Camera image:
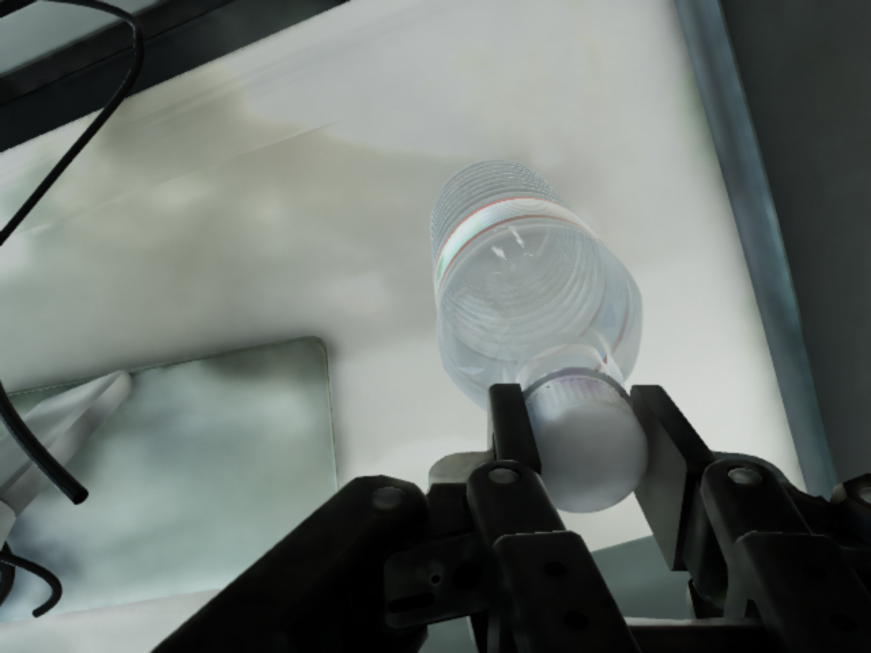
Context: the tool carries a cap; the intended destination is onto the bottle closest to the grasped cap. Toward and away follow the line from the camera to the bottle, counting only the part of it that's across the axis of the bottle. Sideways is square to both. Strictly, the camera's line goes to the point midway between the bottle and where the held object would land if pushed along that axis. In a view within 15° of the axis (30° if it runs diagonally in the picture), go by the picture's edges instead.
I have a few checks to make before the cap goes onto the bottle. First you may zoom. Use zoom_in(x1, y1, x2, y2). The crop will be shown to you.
zoom_in(410, 300, 660, 550)
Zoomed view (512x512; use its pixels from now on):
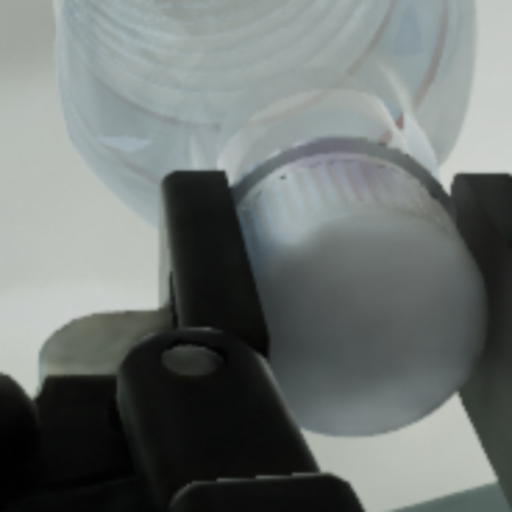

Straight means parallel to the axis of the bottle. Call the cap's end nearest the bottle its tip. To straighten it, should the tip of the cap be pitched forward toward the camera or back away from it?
The tip should be pitched forward toward the camera.

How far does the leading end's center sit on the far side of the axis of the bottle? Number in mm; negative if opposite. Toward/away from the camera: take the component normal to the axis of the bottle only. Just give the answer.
-2

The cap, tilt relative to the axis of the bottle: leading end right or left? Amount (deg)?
right, 0.3°

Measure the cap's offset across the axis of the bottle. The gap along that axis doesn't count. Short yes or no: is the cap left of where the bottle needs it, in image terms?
Yes

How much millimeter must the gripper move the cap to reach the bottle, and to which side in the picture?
2 mm to the right

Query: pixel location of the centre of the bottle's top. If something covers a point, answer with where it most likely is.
(324, 196)

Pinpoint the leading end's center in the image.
(331, 253)

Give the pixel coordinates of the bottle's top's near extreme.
(290, 115)

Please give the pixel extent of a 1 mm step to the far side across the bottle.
7.8

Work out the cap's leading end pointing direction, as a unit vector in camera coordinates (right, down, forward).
[-0.01, -0.32, 0.95]

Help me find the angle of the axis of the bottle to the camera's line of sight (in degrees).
27.8°

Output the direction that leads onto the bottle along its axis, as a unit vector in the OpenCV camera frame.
[-0.03, -0.35, 0.94]

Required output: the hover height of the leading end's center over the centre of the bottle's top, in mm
16 mm

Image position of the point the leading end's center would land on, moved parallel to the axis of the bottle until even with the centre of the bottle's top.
(305, 191)

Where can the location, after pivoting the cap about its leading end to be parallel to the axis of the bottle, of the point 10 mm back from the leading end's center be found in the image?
(350, 300)
